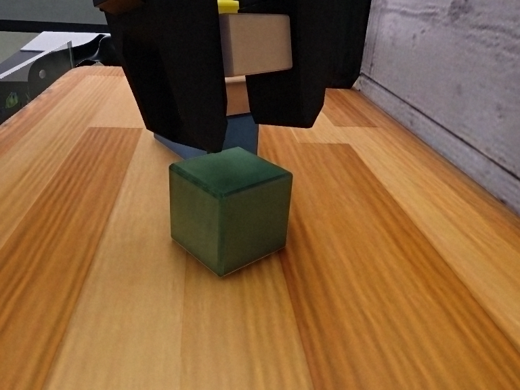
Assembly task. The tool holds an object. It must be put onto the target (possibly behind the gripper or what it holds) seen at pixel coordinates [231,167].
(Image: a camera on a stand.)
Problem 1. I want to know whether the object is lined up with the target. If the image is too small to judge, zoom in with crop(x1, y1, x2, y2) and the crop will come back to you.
crop(60, 20, 350, 310)
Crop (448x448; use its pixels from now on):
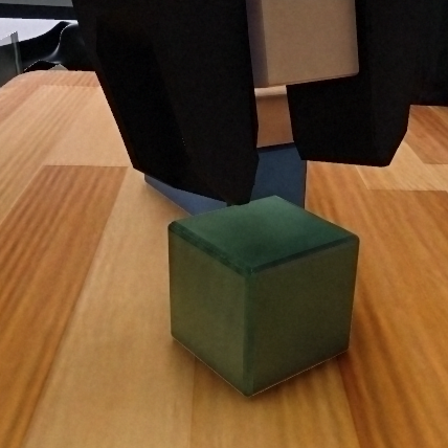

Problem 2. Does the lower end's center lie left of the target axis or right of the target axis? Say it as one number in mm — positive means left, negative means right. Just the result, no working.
1

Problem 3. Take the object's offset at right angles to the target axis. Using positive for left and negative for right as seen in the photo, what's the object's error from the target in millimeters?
+1 mm

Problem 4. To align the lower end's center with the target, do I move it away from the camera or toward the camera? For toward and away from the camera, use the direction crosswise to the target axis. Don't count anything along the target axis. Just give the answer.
away

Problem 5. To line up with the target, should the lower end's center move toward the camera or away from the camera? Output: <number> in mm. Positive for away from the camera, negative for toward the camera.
3

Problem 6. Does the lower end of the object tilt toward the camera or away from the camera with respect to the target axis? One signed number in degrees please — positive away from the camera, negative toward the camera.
-9.5

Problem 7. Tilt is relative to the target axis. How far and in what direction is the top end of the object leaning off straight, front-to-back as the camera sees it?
9.5° away from the camera

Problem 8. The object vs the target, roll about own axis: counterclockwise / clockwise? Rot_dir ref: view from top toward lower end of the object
counterclockwise

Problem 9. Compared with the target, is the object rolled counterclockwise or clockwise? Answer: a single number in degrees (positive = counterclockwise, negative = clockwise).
10.9

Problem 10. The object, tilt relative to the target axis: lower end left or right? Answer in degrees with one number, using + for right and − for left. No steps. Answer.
7.2

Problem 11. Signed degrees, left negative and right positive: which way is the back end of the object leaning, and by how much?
-7.2°

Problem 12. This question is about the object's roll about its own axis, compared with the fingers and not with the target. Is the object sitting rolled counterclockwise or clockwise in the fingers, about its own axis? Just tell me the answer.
counterclockwise

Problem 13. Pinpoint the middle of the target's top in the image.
[264, 227]

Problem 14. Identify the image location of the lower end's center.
[261, 83]

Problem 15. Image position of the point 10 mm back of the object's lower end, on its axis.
[256, 26]

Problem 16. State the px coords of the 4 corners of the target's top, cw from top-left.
[164, 220], [275, 192], [363, 235], [249, 273]

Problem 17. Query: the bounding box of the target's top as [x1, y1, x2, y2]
[164, 192, 363, 273]

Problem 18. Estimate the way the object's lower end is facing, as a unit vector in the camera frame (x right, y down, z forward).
[0.07, 0.95, 0.31]

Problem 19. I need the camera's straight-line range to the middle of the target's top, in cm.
14.2 cm

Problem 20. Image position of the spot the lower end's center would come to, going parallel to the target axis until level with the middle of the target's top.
[257, 232]
